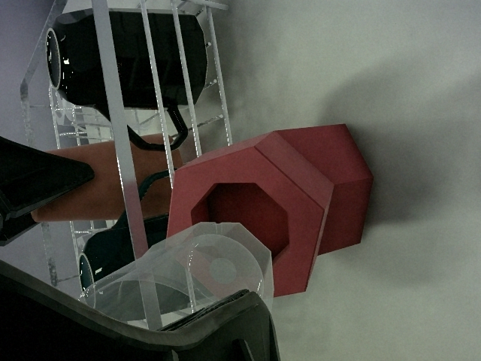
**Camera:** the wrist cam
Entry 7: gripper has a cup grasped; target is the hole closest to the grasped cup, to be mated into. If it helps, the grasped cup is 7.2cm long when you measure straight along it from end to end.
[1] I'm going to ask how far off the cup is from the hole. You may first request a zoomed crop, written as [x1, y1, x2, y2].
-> [150, 150, 360, 360]
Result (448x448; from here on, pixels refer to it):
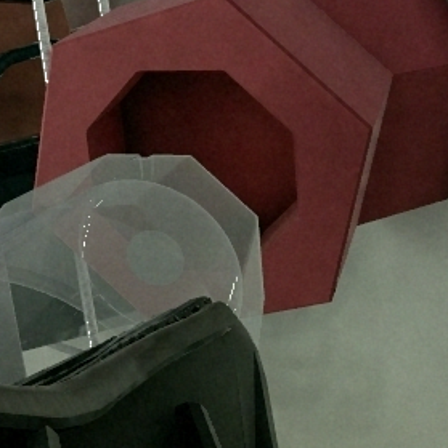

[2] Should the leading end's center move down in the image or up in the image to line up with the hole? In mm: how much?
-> up, 5.2 mm

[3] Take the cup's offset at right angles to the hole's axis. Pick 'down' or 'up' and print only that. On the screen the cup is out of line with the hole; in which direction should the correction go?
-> up

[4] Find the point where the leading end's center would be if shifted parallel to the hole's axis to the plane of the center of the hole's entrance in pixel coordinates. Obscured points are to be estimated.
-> (201, 194)

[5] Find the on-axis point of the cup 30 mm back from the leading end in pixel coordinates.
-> (108, 323)

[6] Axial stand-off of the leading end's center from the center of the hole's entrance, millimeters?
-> 31.7 mm

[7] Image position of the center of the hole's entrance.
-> (189, 173)

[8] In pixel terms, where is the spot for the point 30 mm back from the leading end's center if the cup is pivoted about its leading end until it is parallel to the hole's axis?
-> (107, 324)

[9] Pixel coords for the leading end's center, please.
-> (159, 252)

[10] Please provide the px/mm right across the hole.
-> 4.0

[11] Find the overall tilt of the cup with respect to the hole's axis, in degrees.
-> 1 degree
